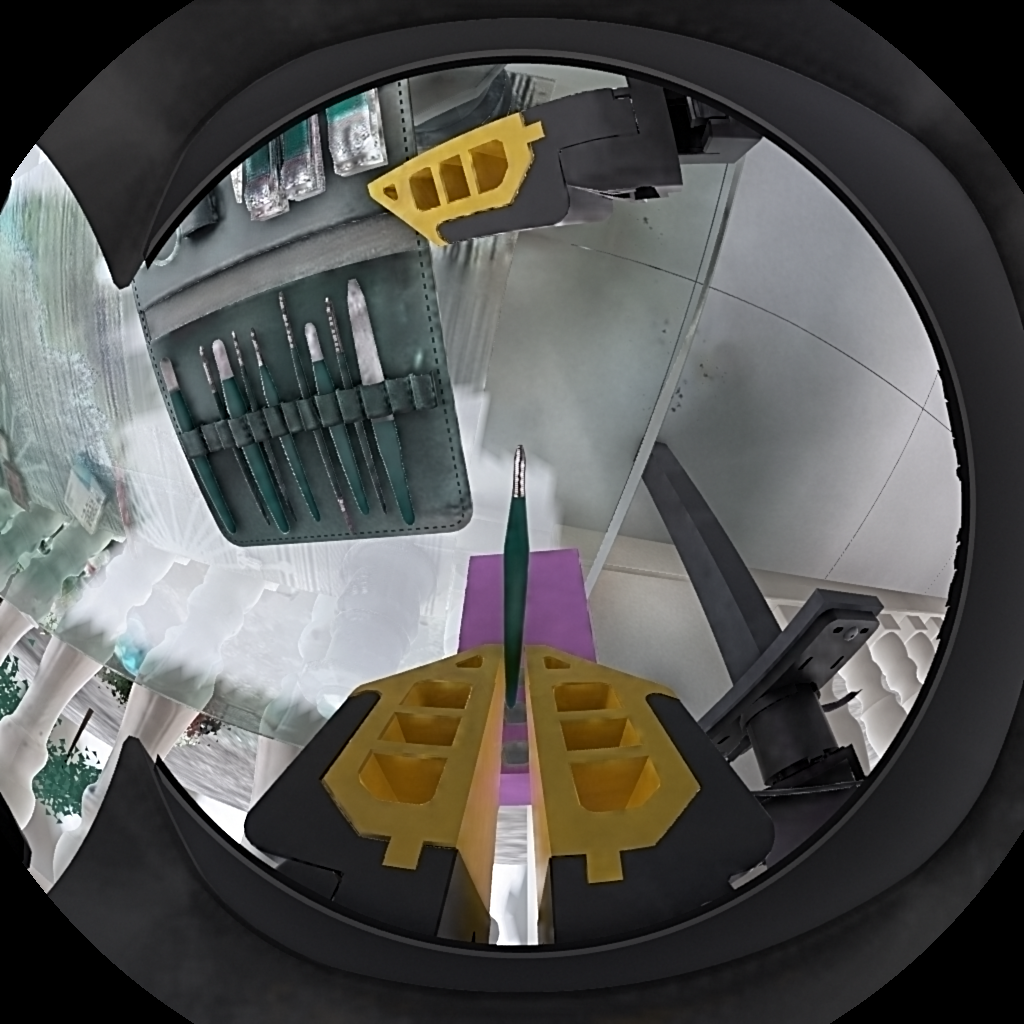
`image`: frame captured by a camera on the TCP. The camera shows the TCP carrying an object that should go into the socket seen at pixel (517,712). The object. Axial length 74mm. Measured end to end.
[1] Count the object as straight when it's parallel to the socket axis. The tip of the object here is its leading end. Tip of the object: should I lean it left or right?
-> Right.

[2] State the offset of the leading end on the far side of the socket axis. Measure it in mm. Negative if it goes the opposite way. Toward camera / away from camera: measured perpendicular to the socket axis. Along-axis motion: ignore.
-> -6.4

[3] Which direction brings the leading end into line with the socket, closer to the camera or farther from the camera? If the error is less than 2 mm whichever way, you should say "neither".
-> Farther

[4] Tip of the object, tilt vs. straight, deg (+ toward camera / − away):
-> 3°

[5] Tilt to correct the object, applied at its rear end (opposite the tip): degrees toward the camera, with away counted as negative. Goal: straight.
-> 3°

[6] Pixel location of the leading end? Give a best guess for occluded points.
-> (510, 707)

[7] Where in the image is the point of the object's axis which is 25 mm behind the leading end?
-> (513, 648)

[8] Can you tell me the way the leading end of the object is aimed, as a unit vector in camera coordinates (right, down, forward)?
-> [-0.03, 0.86, 0.50]

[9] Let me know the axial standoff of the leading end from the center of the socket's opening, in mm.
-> 16.0

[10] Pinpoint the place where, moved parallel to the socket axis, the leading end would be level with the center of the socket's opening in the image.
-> (516, 731)
